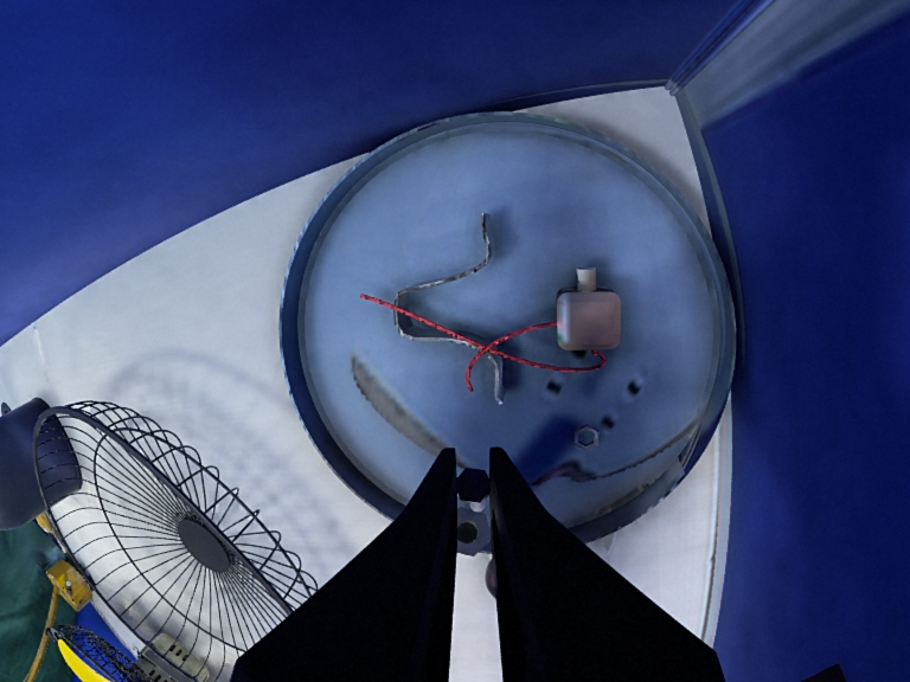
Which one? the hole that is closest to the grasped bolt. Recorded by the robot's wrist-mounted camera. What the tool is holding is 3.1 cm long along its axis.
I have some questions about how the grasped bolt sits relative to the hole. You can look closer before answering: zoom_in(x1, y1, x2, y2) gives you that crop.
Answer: zoom_in(420, 440, 540, 560)
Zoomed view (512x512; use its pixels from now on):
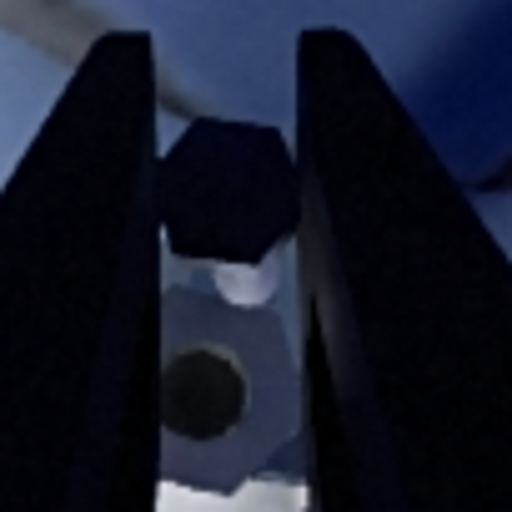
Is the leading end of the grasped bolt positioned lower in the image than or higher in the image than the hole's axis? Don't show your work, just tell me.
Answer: higher
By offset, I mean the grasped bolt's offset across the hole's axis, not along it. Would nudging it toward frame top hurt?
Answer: Yes
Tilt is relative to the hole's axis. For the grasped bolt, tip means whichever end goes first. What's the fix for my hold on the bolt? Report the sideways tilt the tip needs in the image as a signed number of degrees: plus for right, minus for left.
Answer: -3.6°
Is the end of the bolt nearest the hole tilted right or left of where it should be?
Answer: right
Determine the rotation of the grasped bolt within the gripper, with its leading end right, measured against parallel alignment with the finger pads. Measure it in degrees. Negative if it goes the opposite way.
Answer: 2.8
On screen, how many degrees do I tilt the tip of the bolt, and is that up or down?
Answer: 4.6°, up
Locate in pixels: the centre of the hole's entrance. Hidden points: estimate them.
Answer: (200, 390)
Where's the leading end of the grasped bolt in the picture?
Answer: (247, 276)
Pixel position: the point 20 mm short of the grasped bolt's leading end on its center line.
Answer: (235, 226)
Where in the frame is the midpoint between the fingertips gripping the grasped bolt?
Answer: (225, 106)
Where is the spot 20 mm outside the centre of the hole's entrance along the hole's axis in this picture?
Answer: (199, 383)
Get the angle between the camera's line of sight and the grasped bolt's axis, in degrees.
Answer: 9.8
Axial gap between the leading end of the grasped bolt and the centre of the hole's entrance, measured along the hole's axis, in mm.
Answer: Hard to tell when looking along the axis: probably 8 to 24 mm. A side view would settle it.
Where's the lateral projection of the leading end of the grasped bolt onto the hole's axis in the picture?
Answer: (199, 386)
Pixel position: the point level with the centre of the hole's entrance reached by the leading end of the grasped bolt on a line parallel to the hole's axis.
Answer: (244, 289)
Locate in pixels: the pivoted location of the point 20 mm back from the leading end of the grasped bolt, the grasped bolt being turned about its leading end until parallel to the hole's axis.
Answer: (254, 249)
